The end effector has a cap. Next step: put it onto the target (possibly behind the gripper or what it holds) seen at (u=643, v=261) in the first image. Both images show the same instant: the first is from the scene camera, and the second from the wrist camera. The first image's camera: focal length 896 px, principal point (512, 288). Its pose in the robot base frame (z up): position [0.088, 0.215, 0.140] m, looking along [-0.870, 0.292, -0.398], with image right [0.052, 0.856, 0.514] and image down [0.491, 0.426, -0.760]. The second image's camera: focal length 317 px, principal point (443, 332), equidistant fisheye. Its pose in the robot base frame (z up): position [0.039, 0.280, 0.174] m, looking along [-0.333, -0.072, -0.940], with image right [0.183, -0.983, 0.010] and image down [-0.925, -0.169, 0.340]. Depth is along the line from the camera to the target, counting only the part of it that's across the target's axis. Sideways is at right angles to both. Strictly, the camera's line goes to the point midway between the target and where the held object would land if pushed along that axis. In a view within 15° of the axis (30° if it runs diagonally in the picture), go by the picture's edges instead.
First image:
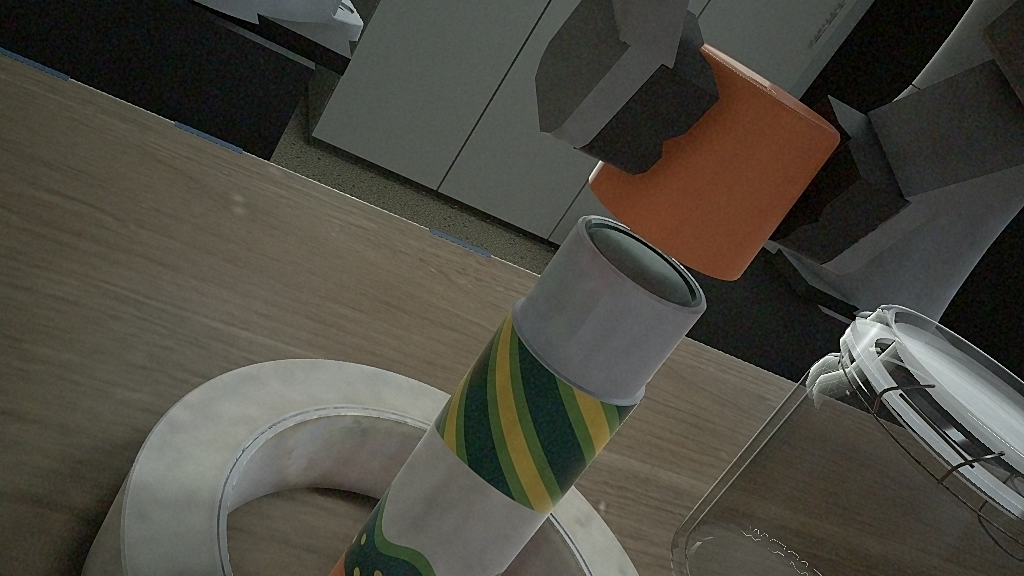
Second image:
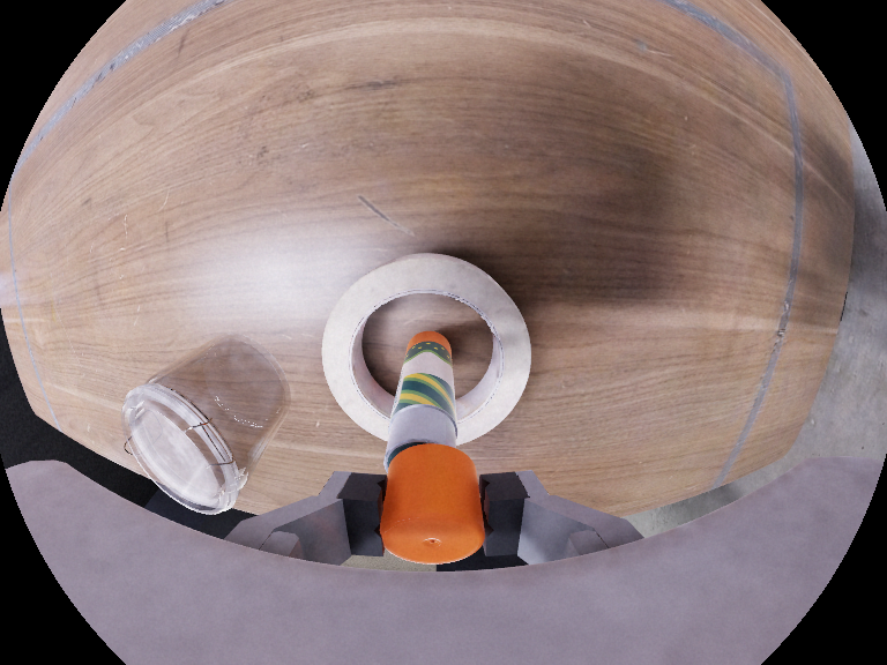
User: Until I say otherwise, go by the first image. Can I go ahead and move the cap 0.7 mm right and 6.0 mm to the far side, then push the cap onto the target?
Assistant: Yes. It's already straight, so go ahead.
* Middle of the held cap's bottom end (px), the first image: (664, 225)
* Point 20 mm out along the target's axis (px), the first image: (720, 157)
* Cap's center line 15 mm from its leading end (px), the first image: (723, 140)
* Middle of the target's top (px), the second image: (420, 467)
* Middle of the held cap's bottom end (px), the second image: (432, 475)
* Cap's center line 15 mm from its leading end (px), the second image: (432, 514)
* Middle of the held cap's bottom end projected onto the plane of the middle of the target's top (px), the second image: (432, 457)
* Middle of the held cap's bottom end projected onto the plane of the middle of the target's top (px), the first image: (632, 267)
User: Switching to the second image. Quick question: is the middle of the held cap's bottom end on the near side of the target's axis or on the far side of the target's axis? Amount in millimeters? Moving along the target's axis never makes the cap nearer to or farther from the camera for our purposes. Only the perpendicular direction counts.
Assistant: 4.7 mm to the near side
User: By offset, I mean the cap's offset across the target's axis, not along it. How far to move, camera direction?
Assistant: 4.7 mm away from the camera.
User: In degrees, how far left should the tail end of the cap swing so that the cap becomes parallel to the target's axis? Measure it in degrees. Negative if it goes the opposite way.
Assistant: 1
